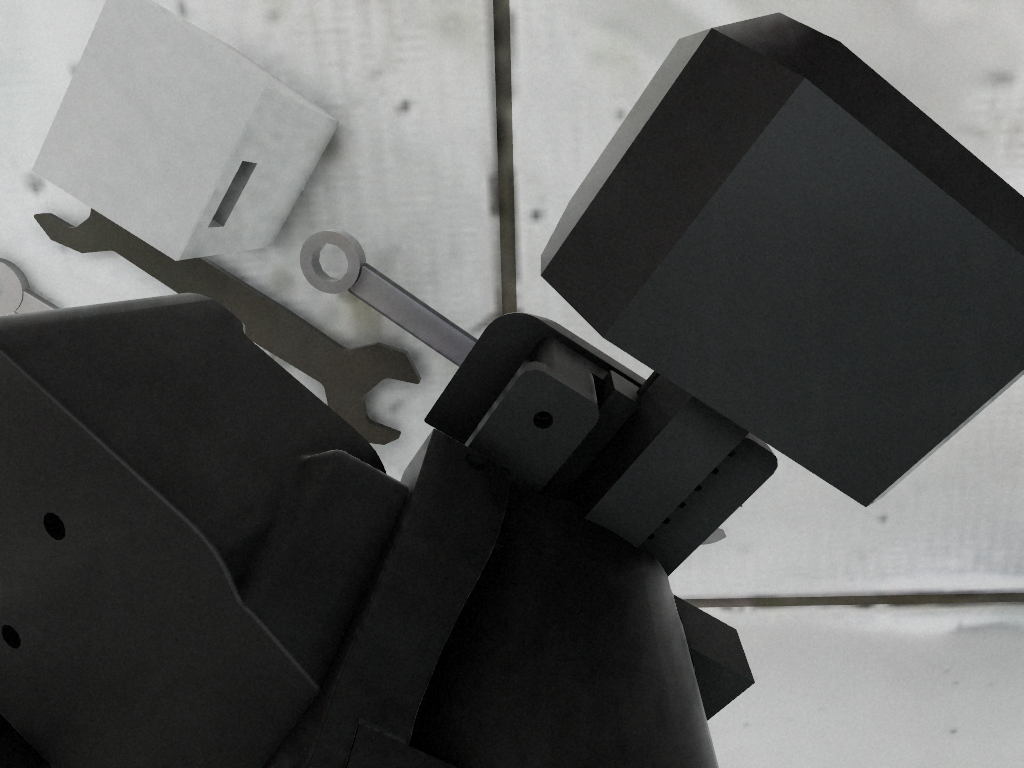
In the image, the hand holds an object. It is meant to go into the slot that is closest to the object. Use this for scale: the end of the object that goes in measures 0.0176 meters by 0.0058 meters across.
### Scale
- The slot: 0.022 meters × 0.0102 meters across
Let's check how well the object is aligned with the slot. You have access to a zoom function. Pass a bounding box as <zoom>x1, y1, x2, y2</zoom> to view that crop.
<zoom>110, 0, 560, 450</zoom>
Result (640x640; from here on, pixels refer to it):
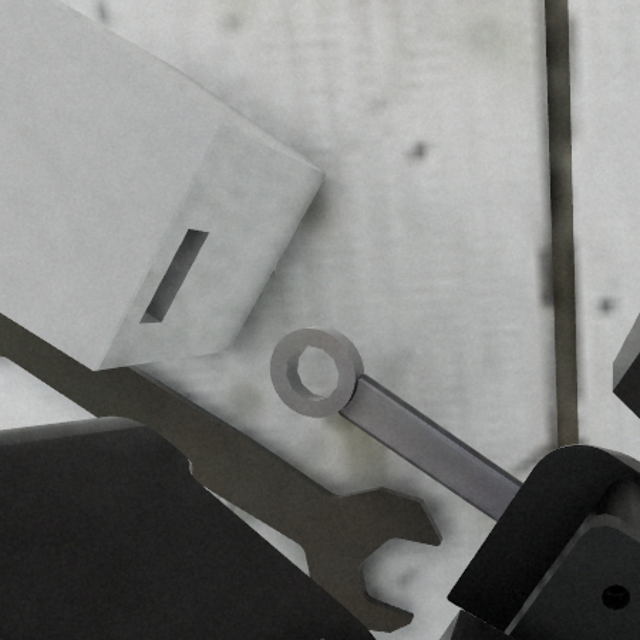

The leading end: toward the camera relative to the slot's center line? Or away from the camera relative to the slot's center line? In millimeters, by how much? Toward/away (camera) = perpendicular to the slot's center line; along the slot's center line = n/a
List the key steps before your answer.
Leading end at [280, 346], slot at [174, 277]
Gap along the axis ≈ 26.7 mm
Pushed straight in, it lands at [162, 269]
Its miss has a component of 14.4 px toward the camera
Scale that way ≈ 1.98 px/mm
Offset = 14.4 / 1.98 = 7.3 mm
Final answer: 7.3 mm toward

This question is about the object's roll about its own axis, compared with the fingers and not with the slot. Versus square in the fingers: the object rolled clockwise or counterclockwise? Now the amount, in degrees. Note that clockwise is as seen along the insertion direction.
5° clockwise
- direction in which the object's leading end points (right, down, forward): [-0.83, -0.55, -0.10]
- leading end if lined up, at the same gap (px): [287, 351]
